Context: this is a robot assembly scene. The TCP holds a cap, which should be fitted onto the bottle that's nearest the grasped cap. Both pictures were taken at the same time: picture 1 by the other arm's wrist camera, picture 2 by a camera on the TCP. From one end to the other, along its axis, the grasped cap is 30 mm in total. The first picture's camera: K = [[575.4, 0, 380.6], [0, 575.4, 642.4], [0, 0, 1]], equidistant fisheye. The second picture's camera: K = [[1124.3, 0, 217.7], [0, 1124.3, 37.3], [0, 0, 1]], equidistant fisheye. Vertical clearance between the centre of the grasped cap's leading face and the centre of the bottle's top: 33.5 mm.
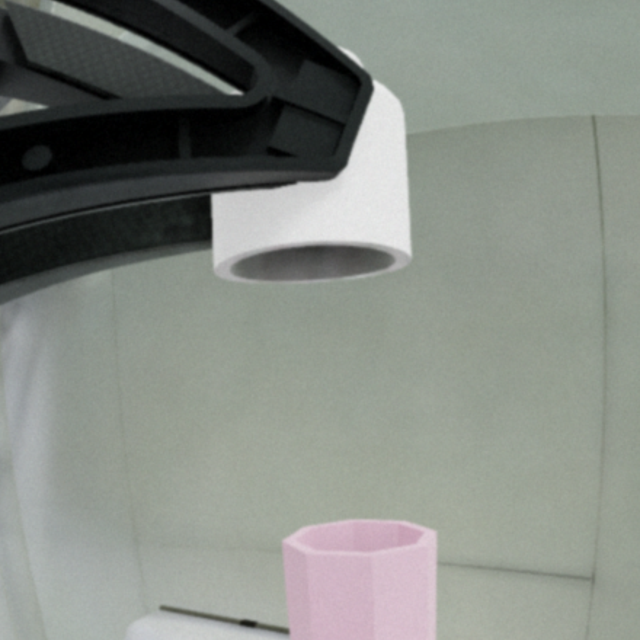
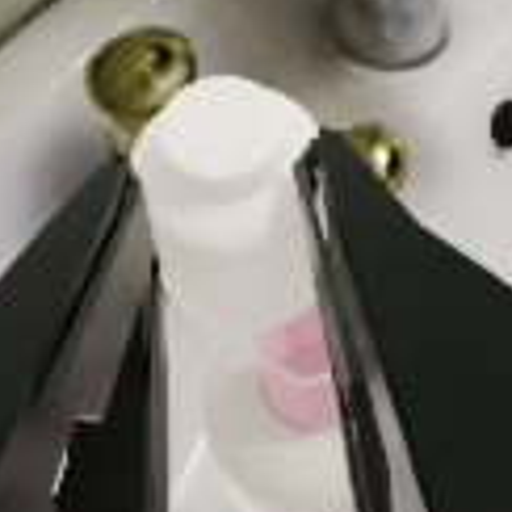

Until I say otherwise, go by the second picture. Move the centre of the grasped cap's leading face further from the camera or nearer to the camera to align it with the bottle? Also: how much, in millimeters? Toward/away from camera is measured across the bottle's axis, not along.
2.1 mm further
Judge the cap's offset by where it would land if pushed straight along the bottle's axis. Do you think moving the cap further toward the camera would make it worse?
Yes
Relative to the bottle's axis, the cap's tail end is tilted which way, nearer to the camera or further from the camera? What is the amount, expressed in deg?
1° nearer
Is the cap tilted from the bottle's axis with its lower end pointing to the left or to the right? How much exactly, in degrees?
1° left
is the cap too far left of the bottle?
yes
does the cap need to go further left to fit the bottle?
no
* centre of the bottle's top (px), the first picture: (359, 535)
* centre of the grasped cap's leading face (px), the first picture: (312, 265)
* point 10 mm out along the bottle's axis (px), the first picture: (356, 451)
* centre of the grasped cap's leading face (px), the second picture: (246, 251)
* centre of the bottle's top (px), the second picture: (309, 334)
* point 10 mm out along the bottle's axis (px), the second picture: (304, 306)
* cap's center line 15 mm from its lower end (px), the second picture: (232, 192)
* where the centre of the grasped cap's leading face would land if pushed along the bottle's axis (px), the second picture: (271, 354)
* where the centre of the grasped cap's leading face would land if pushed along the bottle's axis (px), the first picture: (324, 527)
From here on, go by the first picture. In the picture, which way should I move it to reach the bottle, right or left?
right
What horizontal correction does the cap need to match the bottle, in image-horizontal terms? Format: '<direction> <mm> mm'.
right 4.3 mm
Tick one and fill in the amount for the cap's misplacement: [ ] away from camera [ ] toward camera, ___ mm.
Away from camera, 5.3 mm
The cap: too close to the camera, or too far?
Too far
